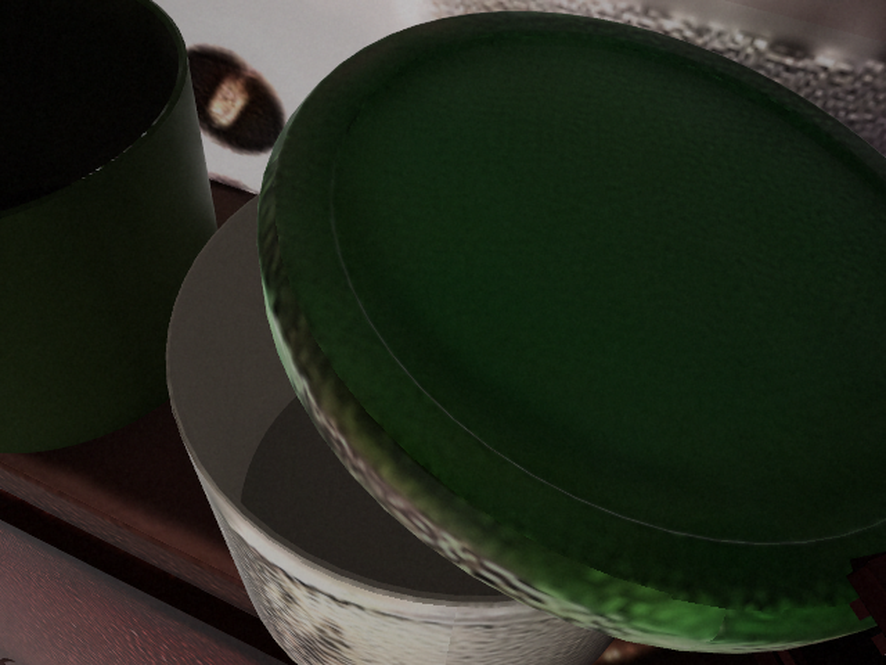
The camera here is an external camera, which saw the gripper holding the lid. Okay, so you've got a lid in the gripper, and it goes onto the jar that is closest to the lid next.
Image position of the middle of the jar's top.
[465, 320]

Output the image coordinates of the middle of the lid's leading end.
[629, 284]

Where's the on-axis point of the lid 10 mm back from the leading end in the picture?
[654, 242]

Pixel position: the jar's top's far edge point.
[518, 144]

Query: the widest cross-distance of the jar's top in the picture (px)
595 px

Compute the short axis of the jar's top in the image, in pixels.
464 px

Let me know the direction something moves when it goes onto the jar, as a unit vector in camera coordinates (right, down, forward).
[-0.06, 0.63, 0.77]

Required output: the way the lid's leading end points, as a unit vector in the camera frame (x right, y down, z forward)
[-0.21, 0.61, 0.77]

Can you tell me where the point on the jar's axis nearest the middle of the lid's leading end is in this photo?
[475, 236]

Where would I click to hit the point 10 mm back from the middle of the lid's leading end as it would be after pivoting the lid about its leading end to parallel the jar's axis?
[644, 241]

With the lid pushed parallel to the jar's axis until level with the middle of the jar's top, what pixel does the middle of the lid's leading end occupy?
[601, 365]

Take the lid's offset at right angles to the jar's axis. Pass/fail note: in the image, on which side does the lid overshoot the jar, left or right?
Right

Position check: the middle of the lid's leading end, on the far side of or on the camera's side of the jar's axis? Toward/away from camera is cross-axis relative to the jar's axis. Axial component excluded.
camera's side

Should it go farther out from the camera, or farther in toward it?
Farther out from the camera, 3.3 mm.

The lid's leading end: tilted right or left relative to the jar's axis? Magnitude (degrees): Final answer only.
left, 9°

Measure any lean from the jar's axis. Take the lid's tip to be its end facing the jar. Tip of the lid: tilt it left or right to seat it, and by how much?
Right by 9°
